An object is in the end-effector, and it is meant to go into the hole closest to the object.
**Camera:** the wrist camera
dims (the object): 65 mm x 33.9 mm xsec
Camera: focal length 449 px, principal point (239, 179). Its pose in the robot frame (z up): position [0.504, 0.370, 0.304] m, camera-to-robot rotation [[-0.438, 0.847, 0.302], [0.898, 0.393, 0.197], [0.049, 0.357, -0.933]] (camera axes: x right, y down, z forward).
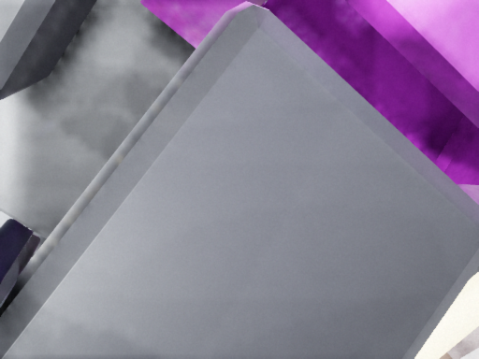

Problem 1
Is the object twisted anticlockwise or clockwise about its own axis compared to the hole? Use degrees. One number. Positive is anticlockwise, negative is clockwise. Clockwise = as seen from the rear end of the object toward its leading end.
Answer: 1
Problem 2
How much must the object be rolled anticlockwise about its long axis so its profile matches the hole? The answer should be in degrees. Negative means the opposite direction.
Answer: -1
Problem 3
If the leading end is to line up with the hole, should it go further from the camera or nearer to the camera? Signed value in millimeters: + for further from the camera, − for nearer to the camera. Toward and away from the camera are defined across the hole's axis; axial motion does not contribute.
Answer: 7.9
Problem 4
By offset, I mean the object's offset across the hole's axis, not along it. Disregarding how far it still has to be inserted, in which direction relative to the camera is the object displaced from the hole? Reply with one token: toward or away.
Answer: toward
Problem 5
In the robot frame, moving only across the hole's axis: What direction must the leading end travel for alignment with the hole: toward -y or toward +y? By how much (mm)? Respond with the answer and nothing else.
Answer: 4.9 mm +y
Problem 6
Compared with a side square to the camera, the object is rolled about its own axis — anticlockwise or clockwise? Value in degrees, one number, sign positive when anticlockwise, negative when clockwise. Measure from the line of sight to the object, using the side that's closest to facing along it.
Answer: -22
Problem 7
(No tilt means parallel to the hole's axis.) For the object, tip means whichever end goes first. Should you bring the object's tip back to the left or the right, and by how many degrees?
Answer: The left, 3°
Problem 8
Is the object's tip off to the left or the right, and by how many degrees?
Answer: The right, 3°
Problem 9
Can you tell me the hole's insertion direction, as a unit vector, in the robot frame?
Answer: [-0.89, 0.21, -0.40]
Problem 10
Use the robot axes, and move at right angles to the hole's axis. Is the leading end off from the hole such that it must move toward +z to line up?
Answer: No
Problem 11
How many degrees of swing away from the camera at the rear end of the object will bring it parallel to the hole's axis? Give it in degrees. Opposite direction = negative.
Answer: -4
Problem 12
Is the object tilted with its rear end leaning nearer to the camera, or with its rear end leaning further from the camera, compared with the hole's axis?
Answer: Further
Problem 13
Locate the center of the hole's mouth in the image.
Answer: (380, 99)
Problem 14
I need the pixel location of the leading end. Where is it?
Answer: (351, 119)
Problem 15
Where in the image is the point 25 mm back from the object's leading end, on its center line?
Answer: (278, 219)
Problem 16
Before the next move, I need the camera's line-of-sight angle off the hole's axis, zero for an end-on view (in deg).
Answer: 64
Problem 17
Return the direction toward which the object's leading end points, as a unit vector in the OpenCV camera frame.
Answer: [0.60, -0.80, 0.07]
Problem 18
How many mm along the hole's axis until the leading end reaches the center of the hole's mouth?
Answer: 10.6 mm
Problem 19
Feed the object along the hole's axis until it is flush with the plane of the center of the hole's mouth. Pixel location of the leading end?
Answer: (379, 78)
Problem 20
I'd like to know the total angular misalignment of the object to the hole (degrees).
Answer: 5
